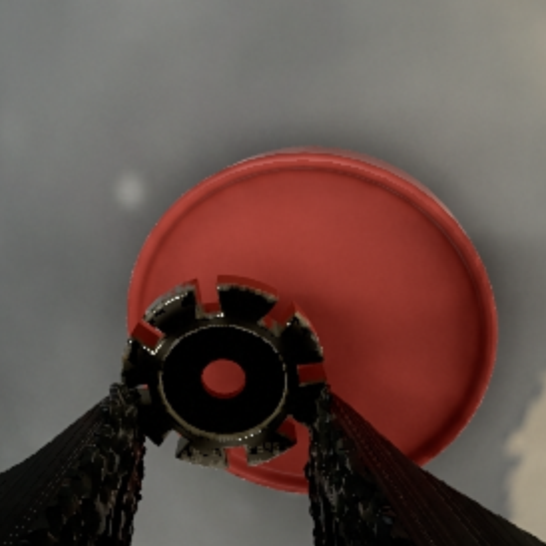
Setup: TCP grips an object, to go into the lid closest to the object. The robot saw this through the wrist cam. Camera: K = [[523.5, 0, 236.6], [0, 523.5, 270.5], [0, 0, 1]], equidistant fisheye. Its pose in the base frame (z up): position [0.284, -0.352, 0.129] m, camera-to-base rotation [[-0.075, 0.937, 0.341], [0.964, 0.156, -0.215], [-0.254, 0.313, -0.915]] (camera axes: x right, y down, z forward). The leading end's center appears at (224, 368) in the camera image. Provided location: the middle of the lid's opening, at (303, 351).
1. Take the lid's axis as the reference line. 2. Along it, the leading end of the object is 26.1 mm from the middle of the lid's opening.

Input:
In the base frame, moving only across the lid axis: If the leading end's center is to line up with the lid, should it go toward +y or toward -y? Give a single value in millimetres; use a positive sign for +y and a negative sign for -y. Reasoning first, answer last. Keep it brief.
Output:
Move to the right ≈ 13.8 mm, along [0.25, 0.97, 0.00]
Move further from the camera ≈ 3.9 mm, along [0.97, -0.25, 0.00]
y: 13.8 × 0.97 + 3.9 × -0.25 = 12.4 mm
So: 12.4
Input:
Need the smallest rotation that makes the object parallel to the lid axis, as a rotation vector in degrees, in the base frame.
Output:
[14, 5, 0]
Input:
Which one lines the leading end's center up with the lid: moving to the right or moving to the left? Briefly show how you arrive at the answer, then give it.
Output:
Leading end at (224, 368), lid at (303, 351)
Gap along the axis ≈ 26.1 mm
Pushed straight in, it lands at (255, 314)
Its miss has a component of 58.9 px to the left
Scale that way ≈ 4.26 px/mm
Offset = 58.9 / 4.26 = 13.8 mm
So: Right
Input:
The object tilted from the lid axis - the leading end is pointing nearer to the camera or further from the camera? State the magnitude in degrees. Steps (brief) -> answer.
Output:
Leading end at (224, 368)
10 mm back along its center line: (222, 393)
If it were straight, that would be at (208, 395)
The difference has a component of 6.8 px nearer to the camera
At about 4.65 px/mm, that's 6.8 / 4.65 = 1.5 mm
Its back end leans asin(1.5 / 10) = 9° that way, so its leading end points further from the camera
So: 9° further
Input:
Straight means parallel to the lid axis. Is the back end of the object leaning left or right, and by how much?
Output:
Right, 12°
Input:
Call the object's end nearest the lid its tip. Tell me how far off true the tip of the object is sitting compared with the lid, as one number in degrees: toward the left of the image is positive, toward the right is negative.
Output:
12°
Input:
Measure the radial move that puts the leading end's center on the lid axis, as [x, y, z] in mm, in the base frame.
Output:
[7.3, 12.4, 0.0]
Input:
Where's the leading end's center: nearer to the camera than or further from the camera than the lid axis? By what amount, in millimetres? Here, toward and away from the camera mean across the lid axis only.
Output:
3.9 mm nearer
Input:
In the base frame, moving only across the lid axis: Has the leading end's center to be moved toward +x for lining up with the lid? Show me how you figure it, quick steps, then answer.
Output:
Move to the right ≈ 13.8 mm, along [0.25, 0.97, 0.00]
Move further from the camera ≈ 3.9 mm, along [0.97, -0.25, 0.00]
x: 13.8 × 0.25 + 3.9 × 0.97 = 7.2 mm
So: Yes
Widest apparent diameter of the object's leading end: 193 px
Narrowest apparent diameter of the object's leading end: 174 px
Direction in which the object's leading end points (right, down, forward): [0.01, -0.26, 0.97]
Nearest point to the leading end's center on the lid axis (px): (284, 412)
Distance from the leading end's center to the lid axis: 14.4 mm
